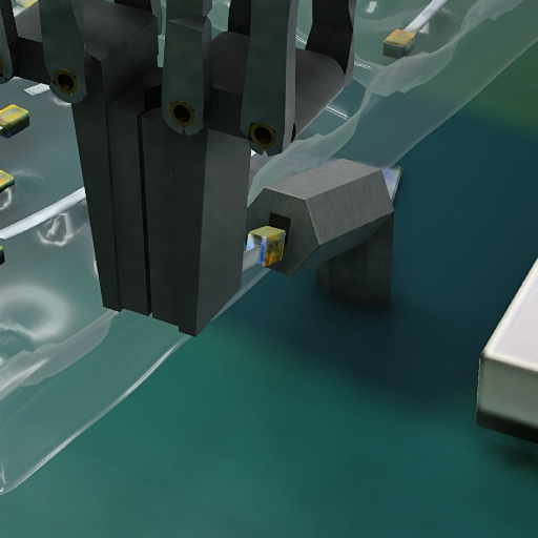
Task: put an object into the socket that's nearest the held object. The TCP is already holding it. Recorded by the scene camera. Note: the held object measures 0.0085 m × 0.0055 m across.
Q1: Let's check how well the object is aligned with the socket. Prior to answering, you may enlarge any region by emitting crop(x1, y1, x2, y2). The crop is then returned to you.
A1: crop(210, 180, 320, 290)
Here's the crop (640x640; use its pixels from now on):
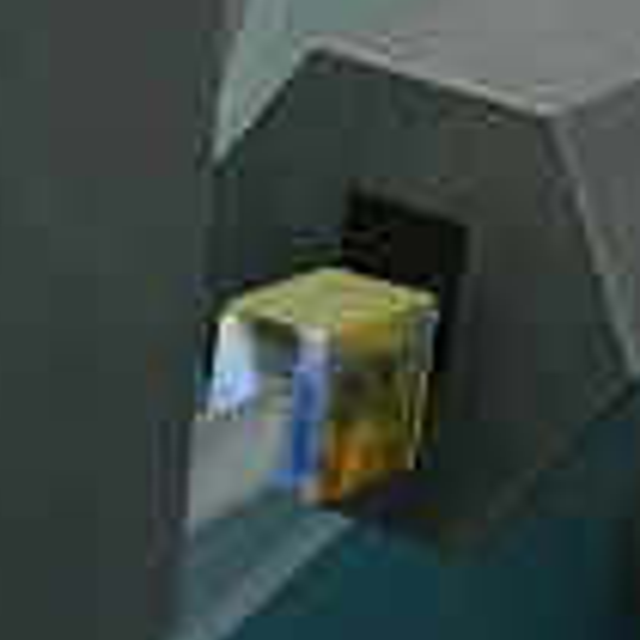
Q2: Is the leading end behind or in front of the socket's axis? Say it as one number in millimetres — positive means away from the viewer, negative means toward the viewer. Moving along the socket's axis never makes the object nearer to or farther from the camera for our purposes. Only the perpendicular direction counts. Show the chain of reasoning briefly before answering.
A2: Leading end at [376, 366], socket at [393, 302]
Gap along the axis ≈ 2.1 mm
Pushed straight in, it lands at [396, 357]
Its miss has a component of 18.5 px away from the viewer
Scale that way ≈ 18.84 px/mm
Offset = 18.5 / 18.84 = 1.0 mm
Answer: +1.0
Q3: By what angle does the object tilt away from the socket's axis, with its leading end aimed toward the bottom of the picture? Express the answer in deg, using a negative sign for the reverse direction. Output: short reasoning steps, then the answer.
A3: Leading end at [376, 366]
10 mm back along its center line: [279, 400]
If it were straight, that would be at [277, 408]
The difference has a component of 6.5 px toward the top of the picture
At about 22.05 px/mm, that's 6.5 / 22.05 = 0.3 mm
Its rear end leans asin(0.3 / 10) = 2° that way, so its leading end points toward the bottom of the picture
Answer: +2
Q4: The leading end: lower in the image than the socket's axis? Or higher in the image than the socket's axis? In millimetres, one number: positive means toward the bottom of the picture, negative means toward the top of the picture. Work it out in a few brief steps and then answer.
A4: Leading end at [376, 366], socket at [393, 302]
Gap along the axis ≈ 2.1 mm
Pushed straight in, it lands at [396, 357]
Its miss has a component of 51.9 px toward the bottom of the picture
Scale that way ≈ 21.56 px/mm
Offset = 51.9 / 21.56 = 2.4 mm
Answer: +2.4
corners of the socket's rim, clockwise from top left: [350, 188], [470, 225], [436, 416], [317, 378]
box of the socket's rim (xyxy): [317, 188, 470, 416]
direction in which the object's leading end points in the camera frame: [0.44, -0.17, 0.88]
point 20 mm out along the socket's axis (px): [192, 386]
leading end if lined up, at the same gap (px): [373, 310]
